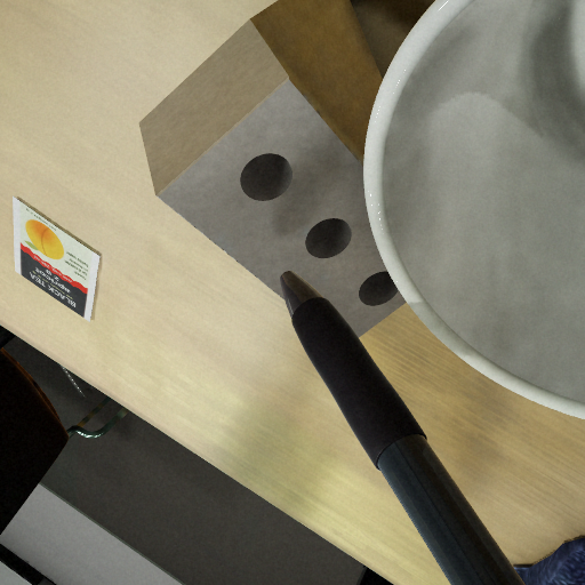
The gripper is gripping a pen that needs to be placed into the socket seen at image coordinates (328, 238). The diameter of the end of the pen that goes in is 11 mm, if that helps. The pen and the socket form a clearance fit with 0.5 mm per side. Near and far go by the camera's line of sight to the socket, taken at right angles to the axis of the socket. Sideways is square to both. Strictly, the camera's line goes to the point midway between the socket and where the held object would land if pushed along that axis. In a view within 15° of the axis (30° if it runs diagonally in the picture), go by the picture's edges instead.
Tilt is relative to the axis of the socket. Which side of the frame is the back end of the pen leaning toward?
Right
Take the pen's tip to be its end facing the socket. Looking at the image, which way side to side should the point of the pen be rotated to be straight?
Right
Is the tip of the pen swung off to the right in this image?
No.
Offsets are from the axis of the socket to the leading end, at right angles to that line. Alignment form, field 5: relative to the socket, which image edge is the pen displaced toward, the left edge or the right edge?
Left edge
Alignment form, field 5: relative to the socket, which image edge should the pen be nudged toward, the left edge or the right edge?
Right edge
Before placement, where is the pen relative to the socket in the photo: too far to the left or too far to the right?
It's too far to the left.
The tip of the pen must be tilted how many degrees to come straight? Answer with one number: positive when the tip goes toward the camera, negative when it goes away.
-3.6°
